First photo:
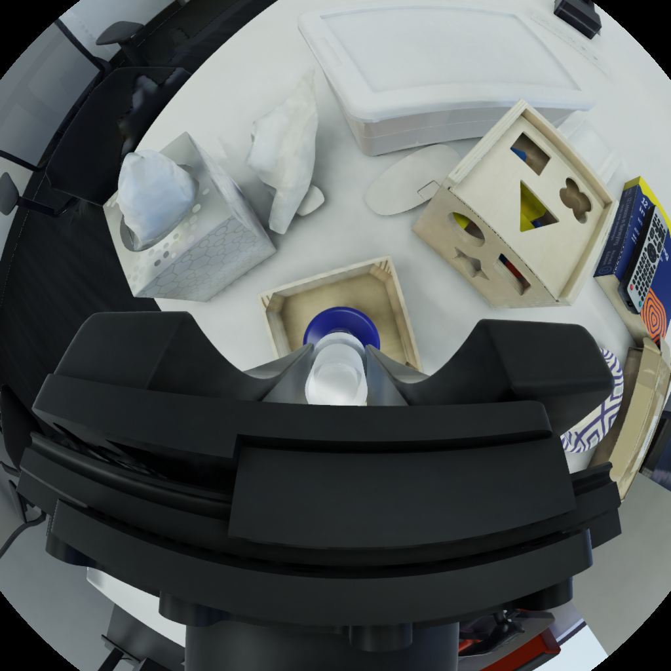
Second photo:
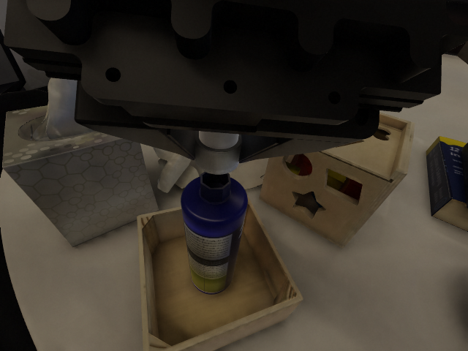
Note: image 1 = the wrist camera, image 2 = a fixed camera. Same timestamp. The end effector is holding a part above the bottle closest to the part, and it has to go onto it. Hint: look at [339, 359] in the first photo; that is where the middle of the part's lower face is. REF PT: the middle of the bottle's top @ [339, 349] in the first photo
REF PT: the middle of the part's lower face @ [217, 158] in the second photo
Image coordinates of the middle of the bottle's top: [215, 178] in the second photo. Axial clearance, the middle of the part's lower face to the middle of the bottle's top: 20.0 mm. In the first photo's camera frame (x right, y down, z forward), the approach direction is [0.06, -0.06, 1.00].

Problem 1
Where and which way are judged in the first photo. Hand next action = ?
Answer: Swing the part's tail end 5° toward the top of the picture, pivoting on its leading end. Move the part 2.9 mm toward the top of the picture. Then push it straight on.
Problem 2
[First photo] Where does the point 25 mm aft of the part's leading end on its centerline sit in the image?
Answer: [338, 372]
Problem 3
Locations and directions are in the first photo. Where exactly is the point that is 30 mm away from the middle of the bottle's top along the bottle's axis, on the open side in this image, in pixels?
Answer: [337, 356]
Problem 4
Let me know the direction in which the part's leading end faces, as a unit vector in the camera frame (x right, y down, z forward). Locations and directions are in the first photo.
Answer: [0.04, -0.15, 0.99]
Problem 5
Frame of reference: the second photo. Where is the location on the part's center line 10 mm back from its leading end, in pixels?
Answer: [218, 145]
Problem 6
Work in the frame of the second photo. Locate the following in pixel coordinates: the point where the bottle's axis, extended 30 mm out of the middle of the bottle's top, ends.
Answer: [216, 142]
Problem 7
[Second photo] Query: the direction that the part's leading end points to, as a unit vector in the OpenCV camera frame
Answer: [-0.11, 0.67, 0.73]
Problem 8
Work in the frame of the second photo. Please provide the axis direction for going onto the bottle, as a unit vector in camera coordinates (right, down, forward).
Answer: [-0.09, 0.73, 0.67]
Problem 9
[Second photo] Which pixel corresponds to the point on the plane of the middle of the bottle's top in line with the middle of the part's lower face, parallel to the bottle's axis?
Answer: [216, 181]
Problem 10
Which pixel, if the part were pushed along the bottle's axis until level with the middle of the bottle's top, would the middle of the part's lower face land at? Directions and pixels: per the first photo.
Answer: [340, 354]
